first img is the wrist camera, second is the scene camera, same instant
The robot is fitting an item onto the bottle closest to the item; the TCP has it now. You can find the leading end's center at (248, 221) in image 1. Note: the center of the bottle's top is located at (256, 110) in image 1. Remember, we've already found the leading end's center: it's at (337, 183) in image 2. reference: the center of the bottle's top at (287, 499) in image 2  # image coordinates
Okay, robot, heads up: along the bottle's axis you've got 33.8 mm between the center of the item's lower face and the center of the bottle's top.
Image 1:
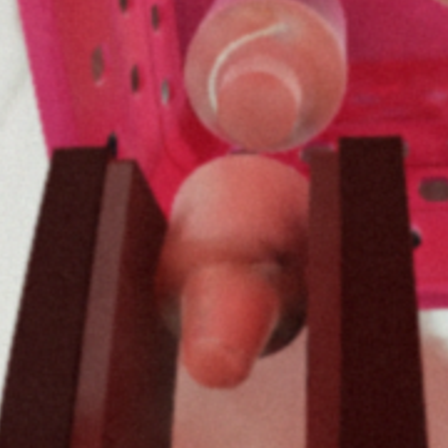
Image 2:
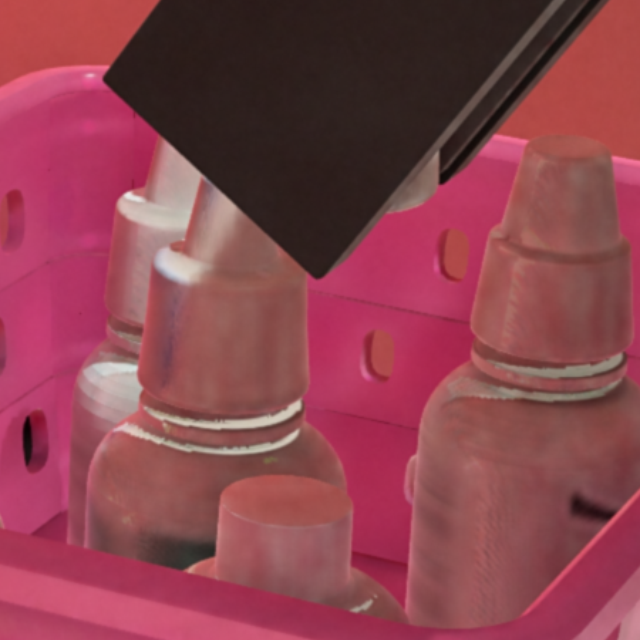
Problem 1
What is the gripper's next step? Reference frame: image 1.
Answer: Move the item 2 mm to the left and 2 mm toward the viewer. Then push it straight on.
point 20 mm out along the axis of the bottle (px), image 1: (243, 161)
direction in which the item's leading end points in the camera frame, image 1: [0.08, -0.46, 0.88]
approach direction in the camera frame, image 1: [0.06, -0.45, 0.89]
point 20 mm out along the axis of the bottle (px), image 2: (299, 315)
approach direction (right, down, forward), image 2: [-0.06, 0.94, 0.35]
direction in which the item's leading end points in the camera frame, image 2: [-0.07, 0.93, 0.37]
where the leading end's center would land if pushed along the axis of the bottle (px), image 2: (314, 497)
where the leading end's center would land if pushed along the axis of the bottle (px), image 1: (268, 122)
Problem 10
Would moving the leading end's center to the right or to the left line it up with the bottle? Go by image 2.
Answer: left
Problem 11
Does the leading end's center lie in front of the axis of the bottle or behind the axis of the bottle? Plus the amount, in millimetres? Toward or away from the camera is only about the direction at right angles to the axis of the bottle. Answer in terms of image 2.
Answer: behind, 1 mm
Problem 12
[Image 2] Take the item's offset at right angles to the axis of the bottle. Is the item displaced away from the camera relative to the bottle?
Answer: Yes
